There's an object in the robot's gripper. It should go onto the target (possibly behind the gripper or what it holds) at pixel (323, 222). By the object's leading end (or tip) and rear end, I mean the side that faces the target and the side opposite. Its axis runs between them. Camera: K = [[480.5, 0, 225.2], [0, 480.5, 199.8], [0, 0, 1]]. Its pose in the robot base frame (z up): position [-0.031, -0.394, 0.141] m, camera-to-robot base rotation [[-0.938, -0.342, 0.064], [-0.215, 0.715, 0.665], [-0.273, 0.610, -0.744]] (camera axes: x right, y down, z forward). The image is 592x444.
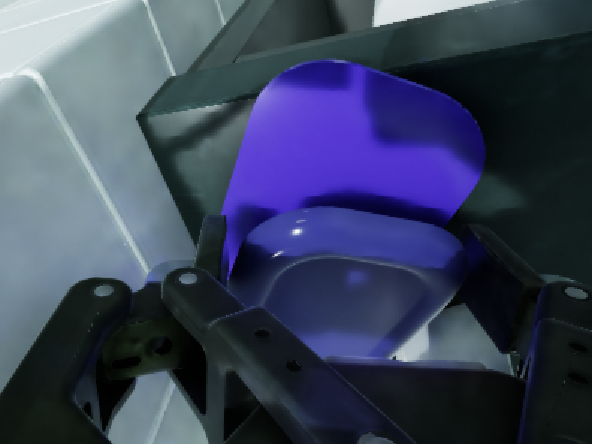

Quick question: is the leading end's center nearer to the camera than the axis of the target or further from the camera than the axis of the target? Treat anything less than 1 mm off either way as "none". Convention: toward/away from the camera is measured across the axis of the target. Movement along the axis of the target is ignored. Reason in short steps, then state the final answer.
Leading end at [315, 317], target at [323, 222]
Gap along the axis ≈ 17.4 mm
Pushed straight on, it lands at [321, 281]
Its miss has a component of 57.4 px further from the camera
Scale that way ≈ 1.98 px/mm
Offset = 57.4 / 1.98 = 29.0 mm
Answer: further
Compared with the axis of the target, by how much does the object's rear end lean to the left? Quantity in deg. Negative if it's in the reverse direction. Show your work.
Leading end at [315, 317]
10 mm back along its center line: [317, 343]
If it were straight, that would be at [311, 340]
The difference has a component of 6.8 px to the right
At about 3.05 px/mm, that's 6.8 / 3.05 = 2.2 mm
Its rear end leans asin(2.2 / 10) = 13° that way, so its leading end points to the left
Answer: -13
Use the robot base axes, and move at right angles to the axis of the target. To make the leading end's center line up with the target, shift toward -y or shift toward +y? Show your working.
Move to the right ≈ -3.1 mm, along [-0.97, -0.23, 0.00]
Move further from the camera ≈ -28.9 mm, along [-0.23, 0.97, 0.00]
y: -3.1 × -0.23 + -28.9 × 0.97 = -27.3 mm
Answer: -y
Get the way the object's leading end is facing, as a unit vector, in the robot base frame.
[0.24, -0.07, -0.97]
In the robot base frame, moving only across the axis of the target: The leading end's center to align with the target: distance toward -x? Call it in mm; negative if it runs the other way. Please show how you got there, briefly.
Move to the right ≈ -3.1 mm, along [-0.97, -0.23, 0.00]
Move further from the camera ≈ -28.9 mm, along [-0.23, 0.97, 0.00]
x: -3.1 × -0.97 + -28.9 × -0.23 = 9.7 mm
Answer: -9.7
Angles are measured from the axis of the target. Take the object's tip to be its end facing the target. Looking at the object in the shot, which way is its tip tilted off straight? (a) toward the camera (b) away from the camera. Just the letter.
a
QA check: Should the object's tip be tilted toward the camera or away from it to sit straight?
The tip should be tilted 7° away from the camera.
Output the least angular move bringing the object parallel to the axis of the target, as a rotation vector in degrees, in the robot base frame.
[4, 14, 0]
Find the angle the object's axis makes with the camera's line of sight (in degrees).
60
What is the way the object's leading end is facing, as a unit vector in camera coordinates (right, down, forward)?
[0.05, -0.72, 0.69]
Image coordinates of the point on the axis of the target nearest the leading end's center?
[316, 258]
